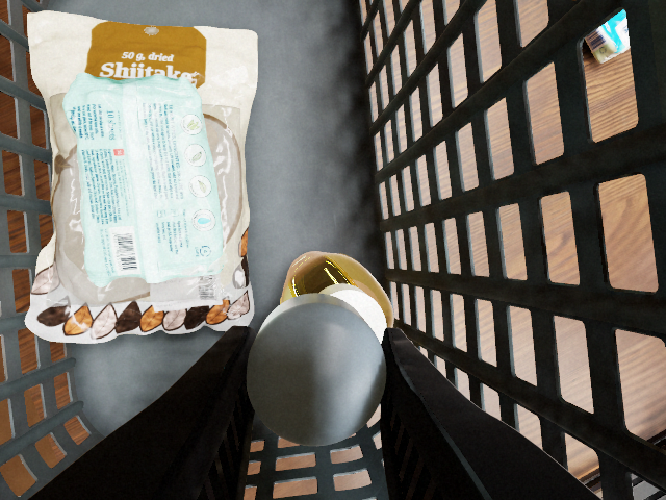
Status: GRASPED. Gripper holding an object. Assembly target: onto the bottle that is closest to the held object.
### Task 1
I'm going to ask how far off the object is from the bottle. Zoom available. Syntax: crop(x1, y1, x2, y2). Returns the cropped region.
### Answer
crop(200, 230, 430, 460)
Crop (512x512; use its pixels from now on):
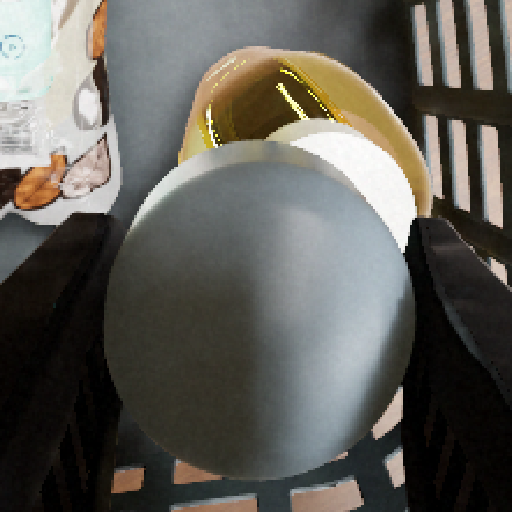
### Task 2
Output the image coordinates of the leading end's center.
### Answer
[256, 271]
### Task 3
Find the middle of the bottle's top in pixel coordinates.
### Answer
[330, 220]
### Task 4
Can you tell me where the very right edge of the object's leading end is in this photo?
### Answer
[385, 268]
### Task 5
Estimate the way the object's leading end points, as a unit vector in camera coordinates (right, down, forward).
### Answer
[-0.08, 0.02, 1.00]
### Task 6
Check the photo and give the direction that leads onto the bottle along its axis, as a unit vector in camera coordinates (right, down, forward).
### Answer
[-0.07, 0.02, 1.00]
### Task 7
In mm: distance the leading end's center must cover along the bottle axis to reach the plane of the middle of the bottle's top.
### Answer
Hard to tell from nearly end-on: roughly 12 to 26 mm. A side view would help.
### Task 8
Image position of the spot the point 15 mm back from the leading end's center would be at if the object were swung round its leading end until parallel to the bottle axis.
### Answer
[259, 306]
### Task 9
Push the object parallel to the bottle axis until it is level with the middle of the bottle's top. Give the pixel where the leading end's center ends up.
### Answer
[252, 232]
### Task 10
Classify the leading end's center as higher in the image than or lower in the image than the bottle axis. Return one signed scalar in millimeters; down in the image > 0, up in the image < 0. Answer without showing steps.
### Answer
2
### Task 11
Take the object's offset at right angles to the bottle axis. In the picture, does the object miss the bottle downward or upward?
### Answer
It misses downward in the picture.
